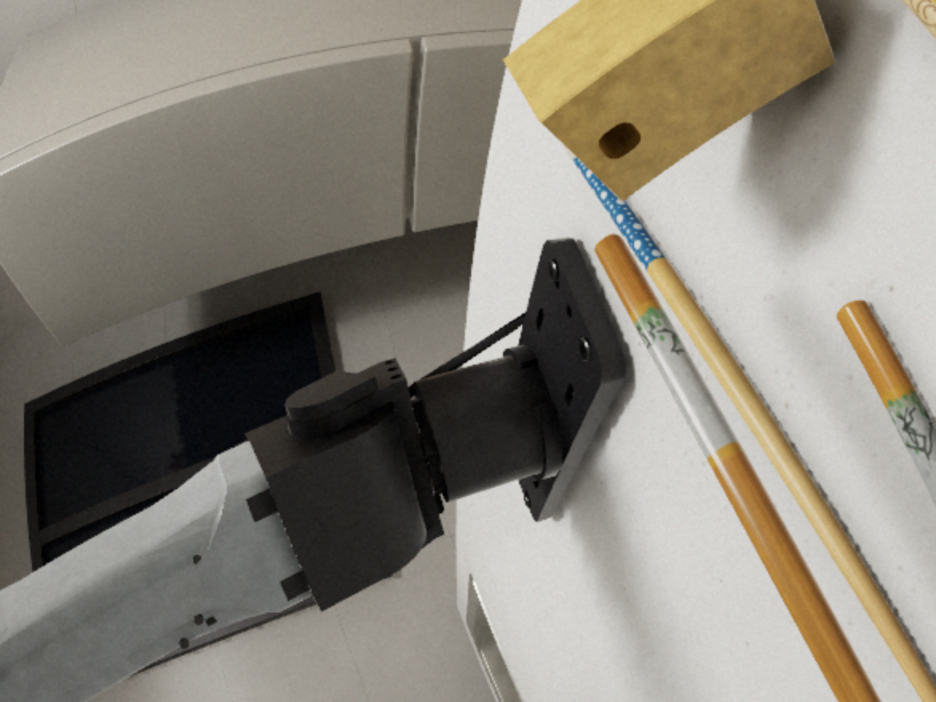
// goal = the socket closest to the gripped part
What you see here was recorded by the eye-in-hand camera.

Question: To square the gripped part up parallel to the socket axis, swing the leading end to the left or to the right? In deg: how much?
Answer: 0°
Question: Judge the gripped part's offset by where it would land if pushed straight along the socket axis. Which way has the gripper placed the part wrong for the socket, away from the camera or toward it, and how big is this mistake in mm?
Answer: Away from the camera, 23.3 mm.
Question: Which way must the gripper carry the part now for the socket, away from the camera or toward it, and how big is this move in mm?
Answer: Toward the camera, 23.3 mm.
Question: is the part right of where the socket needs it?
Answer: no
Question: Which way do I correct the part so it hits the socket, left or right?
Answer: right
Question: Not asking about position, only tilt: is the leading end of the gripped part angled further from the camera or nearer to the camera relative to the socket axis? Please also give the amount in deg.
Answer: nearer, 1°
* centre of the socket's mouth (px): [619, 141]
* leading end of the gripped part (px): [608, 244]
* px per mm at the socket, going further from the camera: 3.6
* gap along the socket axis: 2.2 mm
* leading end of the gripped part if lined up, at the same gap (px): [624, 147]
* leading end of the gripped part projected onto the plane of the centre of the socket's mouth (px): [604, 237]
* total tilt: 1°
